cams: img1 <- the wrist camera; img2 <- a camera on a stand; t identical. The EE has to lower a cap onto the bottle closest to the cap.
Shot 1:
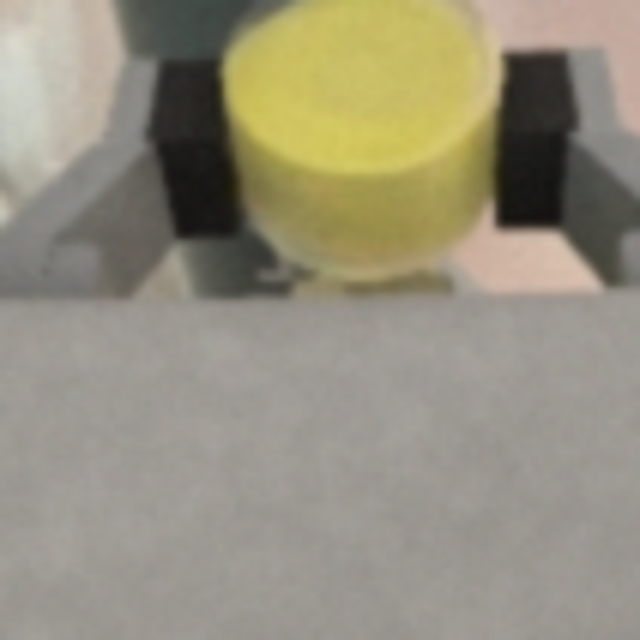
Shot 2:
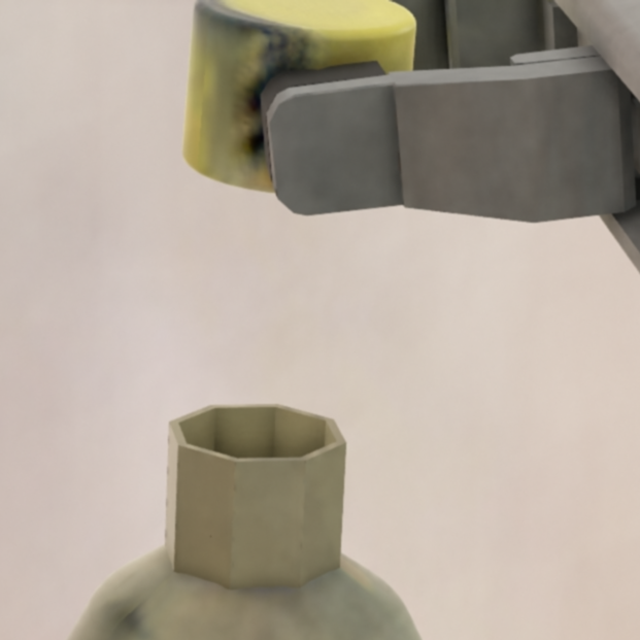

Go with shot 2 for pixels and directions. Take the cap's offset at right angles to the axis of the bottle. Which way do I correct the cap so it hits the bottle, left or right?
left

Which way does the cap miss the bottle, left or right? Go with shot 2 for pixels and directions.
right

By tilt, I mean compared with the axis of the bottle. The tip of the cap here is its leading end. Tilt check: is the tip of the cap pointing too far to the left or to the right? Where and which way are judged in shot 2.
left

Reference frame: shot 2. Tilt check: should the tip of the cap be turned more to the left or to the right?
right

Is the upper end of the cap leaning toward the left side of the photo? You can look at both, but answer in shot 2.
No
